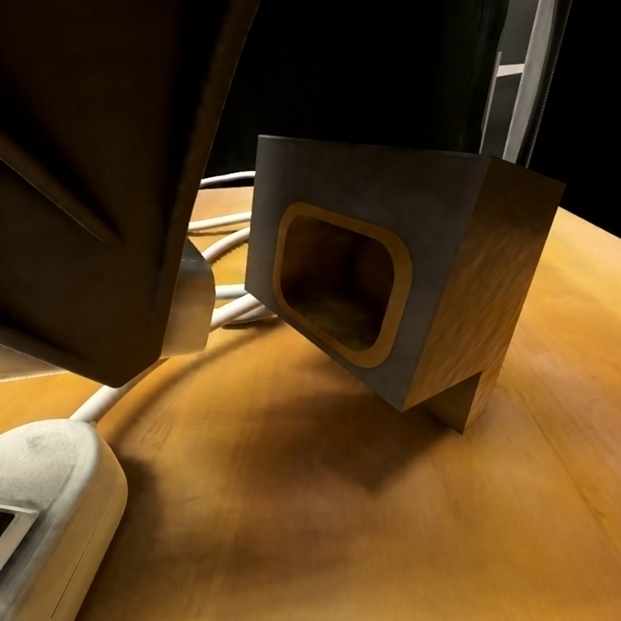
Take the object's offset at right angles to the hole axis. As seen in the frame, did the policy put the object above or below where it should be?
Above
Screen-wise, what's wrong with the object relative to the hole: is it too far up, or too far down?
It's too far up on the screen.
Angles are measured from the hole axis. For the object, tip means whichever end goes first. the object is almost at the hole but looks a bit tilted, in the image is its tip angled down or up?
its tip is angled down.
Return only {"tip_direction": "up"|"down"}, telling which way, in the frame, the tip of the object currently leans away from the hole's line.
{"tip_direction": "down"}
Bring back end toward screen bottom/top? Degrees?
Toward screen bottom, 3.8°
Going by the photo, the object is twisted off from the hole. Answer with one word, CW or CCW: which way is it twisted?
CW
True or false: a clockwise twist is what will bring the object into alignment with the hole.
False
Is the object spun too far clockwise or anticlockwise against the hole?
clockwise
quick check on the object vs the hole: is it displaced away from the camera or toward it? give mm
away from the camera, 25.2 mm
